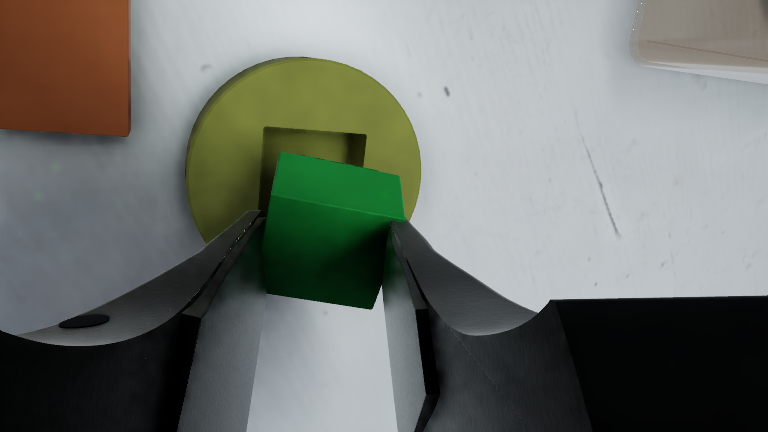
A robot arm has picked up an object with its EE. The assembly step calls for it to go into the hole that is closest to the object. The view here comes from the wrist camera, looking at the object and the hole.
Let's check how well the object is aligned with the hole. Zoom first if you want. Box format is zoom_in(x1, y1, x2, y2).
zoom_in(210, 60, 410, 260)
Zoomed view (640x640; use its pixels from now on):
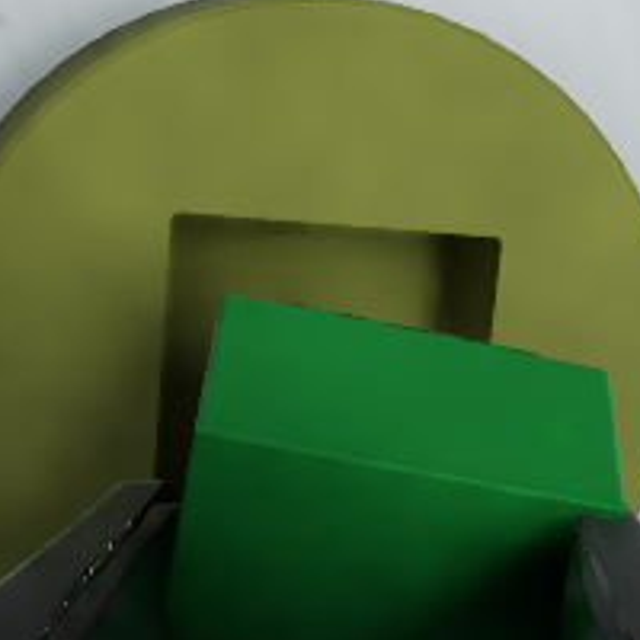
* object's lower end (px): (382, 450)
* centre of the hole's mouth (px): (327, 390)
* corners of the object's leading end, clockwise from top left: (256, 292), (568, 356), (492, 588), (208, 538)
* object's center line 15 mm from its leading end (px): (376, 559)
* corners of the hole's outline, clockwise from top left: (171, 211), (502, 237), (466, 549), (149, 545)
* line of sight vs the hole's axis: 18.5°
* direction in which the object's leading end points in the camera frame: [-0.04, -0.61, 0.79]
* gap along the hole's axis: 22.7 mm
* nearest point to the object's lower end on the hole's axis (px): (384, 449)
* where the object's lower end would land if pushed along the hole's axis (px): (325, 390)
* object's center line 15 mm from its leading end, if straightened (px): (428, 499)
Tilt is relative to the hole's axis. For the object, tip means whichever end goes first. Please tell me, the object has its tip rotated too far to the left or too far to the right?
Too far to the right.
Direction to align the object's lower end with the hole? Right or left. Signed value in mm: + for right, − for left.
0.2
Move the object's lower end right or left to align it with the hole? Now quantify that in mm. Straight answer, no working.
0.2 mm right
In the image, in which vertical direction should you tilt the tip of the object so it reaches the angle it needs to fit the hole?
Down
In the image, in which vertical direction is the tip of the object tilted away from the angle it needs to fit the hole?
Up
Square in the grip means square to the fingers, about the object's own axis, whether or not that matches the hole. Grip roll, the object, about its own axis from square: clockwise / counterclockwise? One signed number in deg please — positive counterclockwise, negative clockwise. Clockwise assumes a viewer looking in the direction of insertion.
-13.3
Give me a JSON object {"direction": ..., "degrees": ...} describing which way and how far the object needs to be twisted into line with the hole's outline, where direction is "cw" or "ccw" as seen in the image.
{"direction": "ccw", "degrees": 3.9}
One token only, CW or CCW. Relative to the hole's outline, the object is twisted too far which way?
CW
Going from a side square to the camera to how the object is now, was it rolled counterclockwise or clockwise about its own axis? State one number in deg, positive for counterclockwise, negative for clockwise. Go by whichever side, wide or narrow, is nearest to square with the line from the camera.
-9.2
